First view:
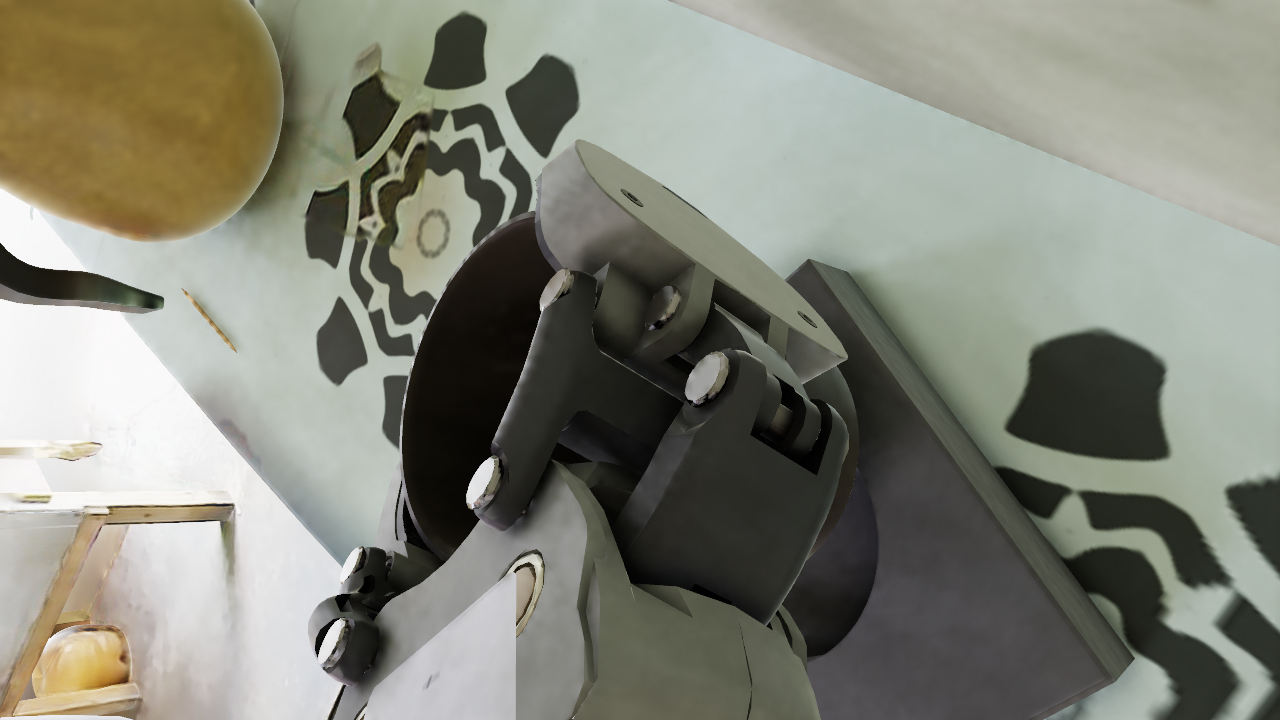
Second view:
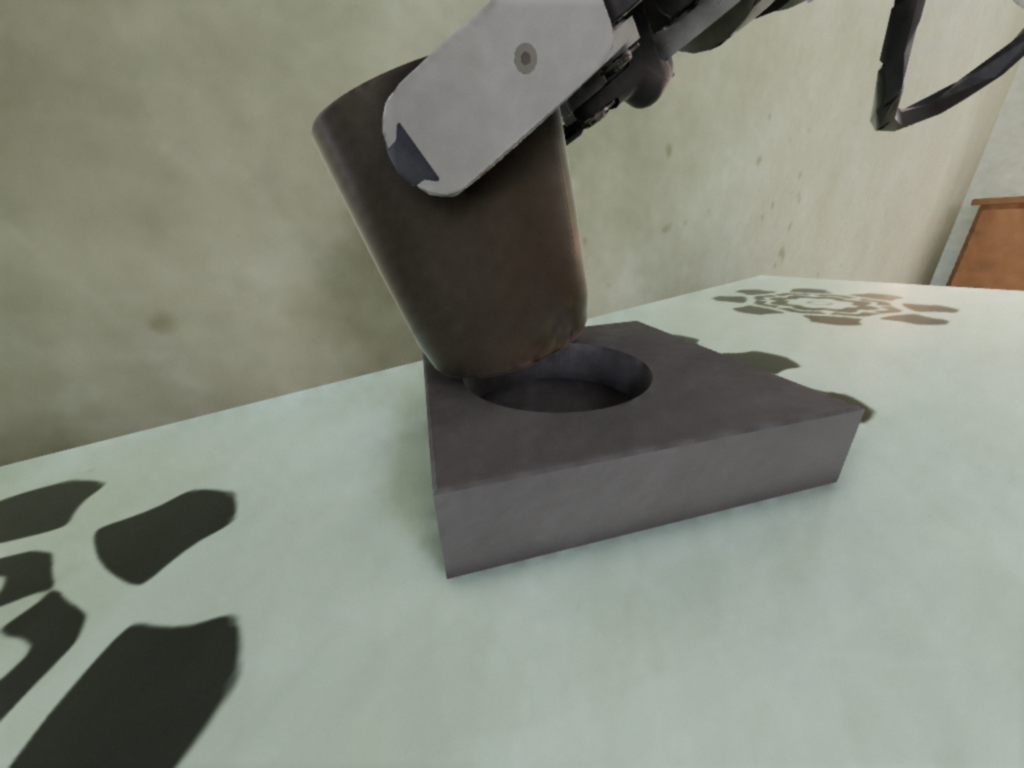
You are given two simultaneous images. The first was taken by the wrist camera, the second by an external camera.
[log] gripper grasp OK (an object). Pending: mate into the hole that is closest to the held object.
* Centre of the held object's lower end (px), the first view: (755, 455)
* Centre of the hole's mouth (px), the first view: (751, 533)
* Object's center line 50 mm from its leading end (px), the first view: (608, 414)
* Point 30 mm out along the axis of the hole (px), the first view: (689, 544)
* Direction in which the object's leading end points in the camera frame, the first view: [0.72, 0.25, 0.65]
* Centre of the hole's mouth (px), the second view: (554, 369)
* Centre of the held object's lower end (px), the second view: (509, 338)
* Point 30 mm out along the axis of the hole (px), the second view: (555, 288)
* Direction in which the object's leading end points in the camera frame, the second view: [0.29, 0.83, 0.47]
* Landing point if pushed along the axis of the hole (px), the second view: (510, 359)
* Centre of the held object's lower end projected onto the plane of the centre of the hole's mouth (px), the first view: (772, 454)
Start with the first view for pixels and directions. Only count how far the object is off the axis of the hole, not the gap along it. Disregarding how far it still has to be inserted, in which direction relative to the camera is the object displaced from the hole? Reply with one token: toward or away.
toward
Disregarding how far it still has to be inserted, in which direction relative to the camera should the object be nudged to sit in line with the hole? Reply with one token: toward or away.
away
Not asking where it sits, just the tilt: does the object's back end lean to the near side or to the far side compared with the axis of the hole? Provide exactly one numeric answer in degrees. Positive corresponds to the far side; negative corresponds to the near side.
9.3
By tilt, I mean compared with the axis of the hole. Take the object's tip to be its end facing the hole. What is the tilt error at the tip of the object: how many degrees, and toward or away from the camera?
9.3° toward the camera
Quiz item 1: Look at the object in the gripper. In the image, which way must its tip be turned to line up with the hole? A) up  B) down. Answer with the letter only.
A
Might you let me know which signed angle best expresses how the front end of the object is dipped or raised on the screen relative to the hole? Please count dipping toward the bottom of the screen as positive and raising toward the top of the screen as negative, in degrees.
+12.4°
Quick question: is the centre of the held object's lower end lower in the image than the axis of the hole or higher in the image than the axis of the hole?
Higher
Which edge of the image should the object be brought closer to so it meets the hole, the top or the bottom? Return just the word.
bottom
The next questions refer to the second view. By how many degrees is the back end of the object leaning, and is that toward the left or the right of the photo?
13.9°, toward the left.
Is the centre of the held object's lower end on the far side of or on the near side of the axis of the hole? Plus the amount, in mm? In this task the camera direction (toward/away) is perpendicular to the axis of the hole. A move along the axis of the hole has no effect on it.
Far side, 12.7 mm
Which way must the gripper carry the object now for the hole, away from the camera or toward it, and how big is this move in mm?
Toward the camera, 12.7 mm.
